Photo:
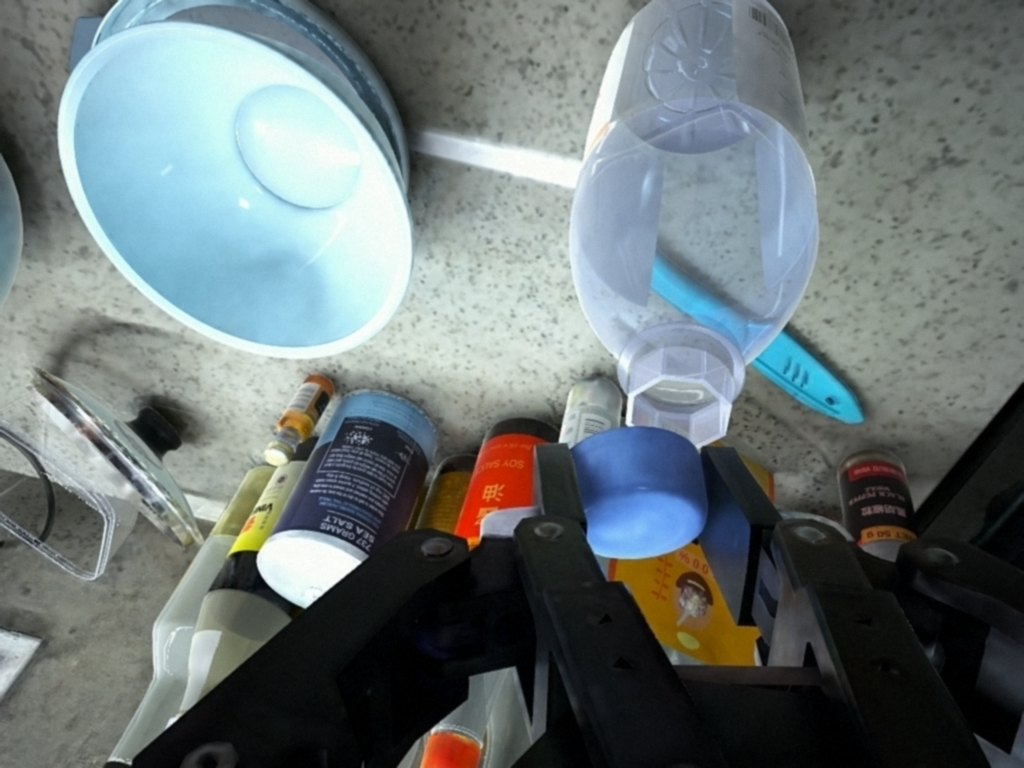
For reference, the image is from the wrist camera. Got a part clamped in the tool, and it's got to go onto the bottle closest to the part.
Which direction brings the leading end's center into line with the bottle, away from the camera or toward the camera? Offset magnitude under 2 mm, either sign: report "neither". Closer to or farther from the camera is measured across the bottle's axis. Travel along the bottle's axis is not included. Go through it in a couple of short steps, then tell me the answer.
Leading end at (629, 468), bottle at (677, 414)
Gap along the axis ≈ 22.2 mm
Pushed straight on, it lands at (637, 402)
Its miss has a component of 8.8 px toward the camera
Scale that way ≈ 2.94 px/mm
Offset = 8.8 / 2.94 = 3.0 mm
So: Away
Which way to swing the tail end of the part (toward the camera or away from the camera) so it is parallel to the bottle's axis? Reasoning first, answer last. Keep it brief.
Leading end at (629, 468)
10 mm back along its center line: (634, 506)
If it were straight, that would be at (625, 502)
The difference has a component of 3.9 px away from the camera
At about 2.96 px/mm, that's 3.9 / 2.96 = 1.3 mm
Its tail end leans asin(1.3 / 10) = 7° that way, so its leading end points toward the camera
So: Toward
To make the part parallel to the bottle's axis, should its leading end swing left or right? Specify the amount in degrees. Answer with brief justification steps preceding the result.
Leading end at (629, 468)
10 mm back along its center line: (634, 506)
If it were straight, that would be at (625, 502)
The difference has a component of 9.0 px right
At about 4.65 px/mm, that's 9.0 / 4.65 = 1.9 mm
Its tail end leans asin(1.9 / 10) = 11° that way, so its leading end points left
So: Right, 11°
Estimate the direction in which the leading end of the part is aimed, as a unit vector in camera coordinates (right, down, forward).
[0.00, -0.75, 0.66]
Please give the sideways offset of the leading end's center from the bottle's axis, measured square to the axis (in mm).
10.4 mm
